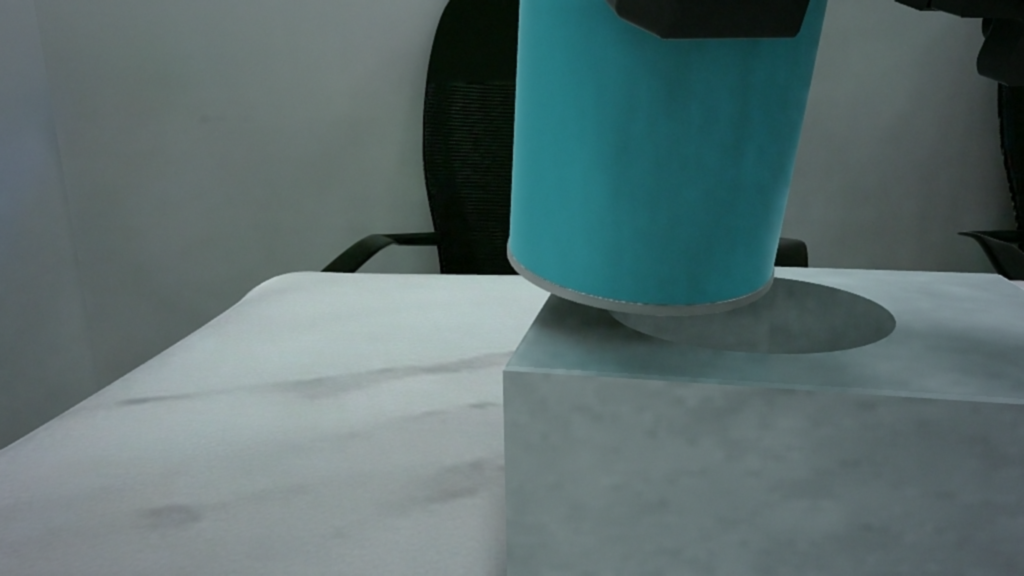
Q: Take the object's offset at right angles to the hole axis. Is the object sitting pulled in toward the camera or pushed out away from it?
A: Pushed out away from the camera, 2.8 mm.

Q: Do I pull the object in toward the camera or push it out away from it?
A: Pull it in toward the camera, 2.8 mm.

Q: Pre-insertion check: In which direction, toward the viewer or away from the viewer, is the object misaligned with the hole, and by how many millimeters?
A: Away from the viewer, 2.8 mm

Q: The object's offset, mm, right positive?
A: -25.1 mm

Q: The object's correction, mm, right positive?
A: 25.1 mm

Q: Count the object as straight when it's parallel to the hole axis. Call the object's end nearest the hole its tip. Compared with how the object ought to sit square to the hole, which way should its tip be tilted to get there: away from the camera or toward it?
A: Toward it

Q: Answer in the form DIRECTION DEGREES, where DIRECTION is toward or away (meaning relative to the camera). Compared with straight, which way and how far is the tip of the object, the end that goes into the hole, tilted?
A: away 8

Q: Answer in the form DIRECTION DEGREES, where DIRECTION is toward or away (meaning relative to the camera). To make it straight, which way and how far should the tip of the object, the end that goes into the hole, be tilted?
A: toward 8

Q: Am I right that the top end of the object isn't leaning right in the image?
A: No
